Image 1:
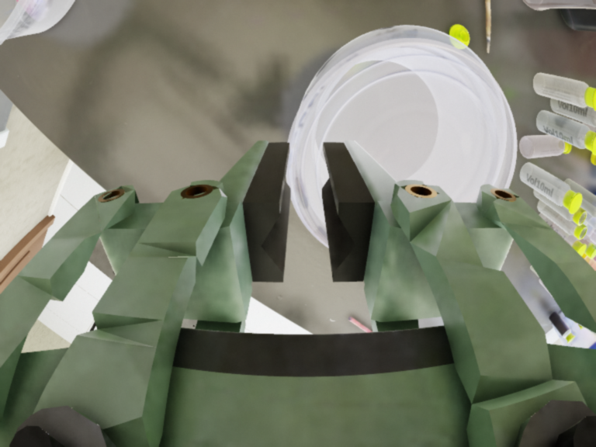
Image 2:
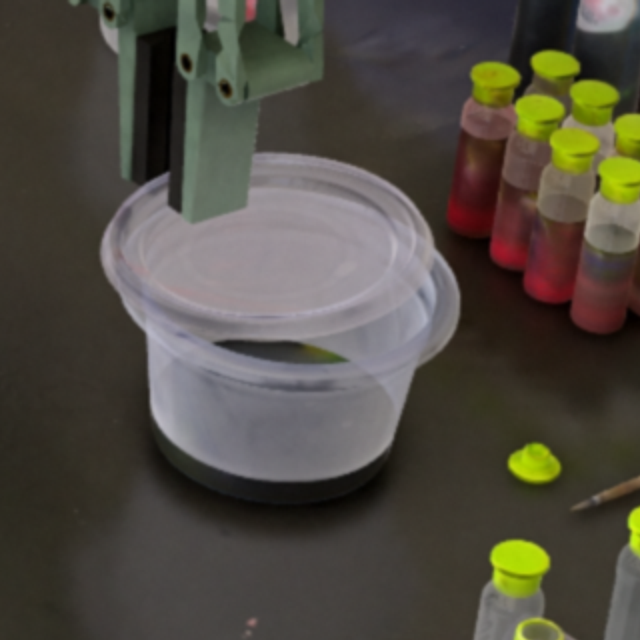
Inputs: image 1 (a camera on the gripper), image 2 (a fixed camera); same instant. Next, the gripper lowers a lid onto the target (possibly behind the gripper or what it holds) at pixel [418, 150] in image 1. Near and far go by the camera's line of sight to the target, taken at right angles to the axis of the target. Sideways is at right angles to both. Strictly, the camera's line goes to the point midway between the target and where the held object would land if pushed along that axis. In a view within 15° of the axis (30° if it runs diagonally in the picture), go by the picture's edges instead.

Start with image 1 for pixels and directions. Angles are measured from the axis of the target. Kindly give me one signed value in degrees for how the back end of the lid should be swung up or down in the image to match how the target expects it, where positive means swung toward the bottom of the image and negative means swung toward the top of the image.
-6°
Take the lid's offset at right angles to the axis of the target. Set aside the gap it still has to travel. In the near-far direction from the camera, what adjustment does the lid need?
Move it farther from the camera.
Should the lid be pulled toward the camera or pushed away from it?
pushed
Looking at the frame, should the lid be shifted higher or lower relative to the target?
Higher
